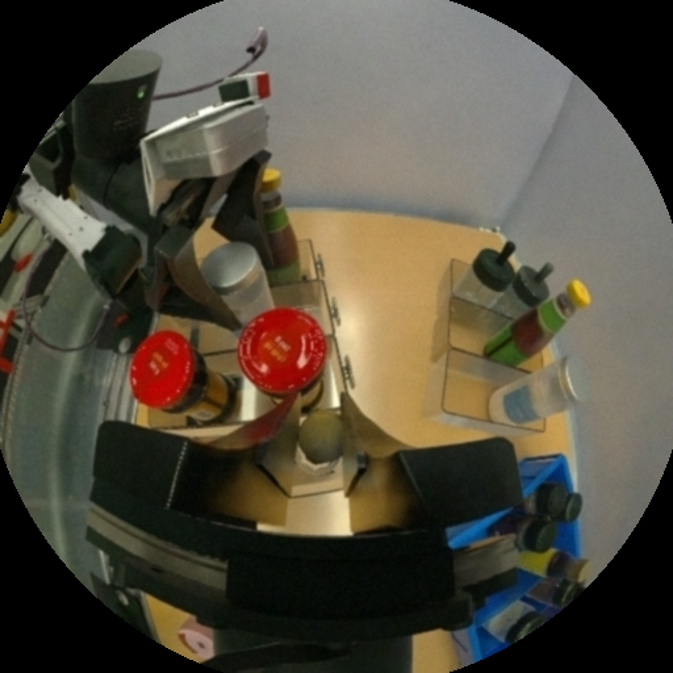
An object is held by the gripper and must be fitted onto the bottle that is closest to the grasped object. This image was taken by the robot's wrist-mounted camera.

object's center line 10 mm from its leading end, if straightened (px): [324, 430]
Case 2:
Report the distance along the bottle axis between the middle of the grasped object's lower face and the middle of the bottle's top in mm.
Can't tell exactly from nearly end-on: about 0 to 10 mm. A look from the side would settle it.
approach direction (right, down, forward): [-0.06, 0.45, 0.89]
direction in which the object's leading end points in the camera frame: [-0.02, 0.21, 0.98]
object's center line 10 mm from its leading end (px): [324, 435]
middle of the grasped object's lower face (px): [324, 432]
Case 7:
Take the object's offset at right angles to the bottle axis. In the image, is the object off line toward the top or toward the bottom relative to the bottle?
Toward the top
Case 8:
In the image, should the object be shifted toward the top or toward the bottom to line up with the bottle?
Toward the bottom
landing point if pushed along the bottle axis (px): [324, 432]
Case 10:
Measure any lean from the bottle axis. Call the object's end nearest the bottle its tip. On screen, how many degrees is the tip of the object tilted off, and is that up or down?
14°, up
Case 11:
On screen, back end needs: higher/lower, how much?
Higher, 14°
